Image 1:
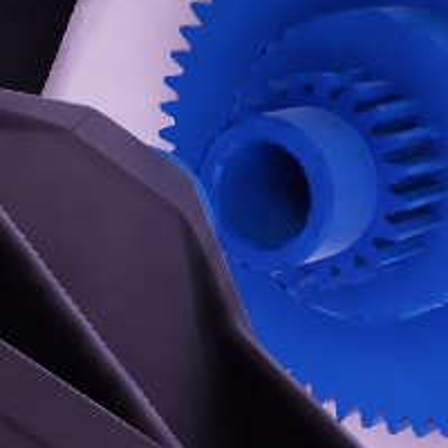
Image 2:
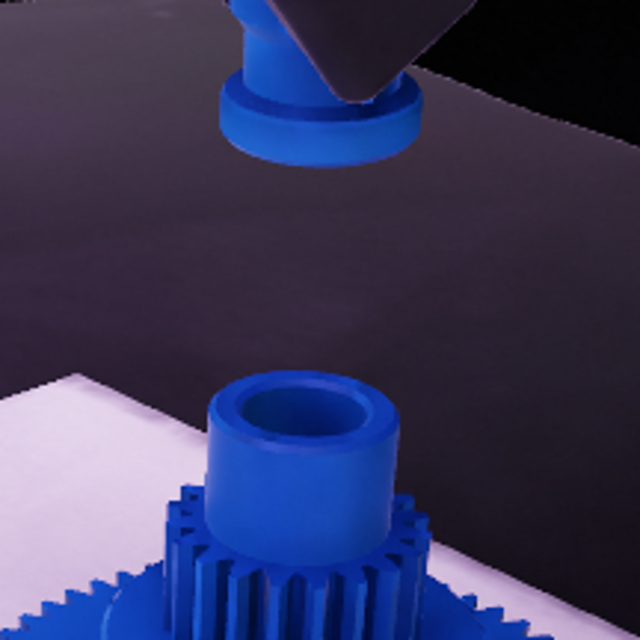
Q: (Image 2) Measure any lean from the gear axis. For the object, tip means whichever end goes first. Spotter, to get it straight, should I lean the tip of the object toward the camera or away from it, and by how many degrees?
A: Toward the camera, 6°
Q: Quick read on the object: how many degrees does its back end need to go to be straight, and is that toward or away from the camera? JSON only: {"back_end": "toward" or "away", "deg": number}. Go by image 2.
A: {"back_end": "away", "deg": 6}
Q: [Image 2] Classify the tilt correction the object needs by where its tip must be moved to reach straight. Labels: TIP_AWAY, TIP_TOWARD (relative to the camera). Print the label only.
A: TIP_TOWARD
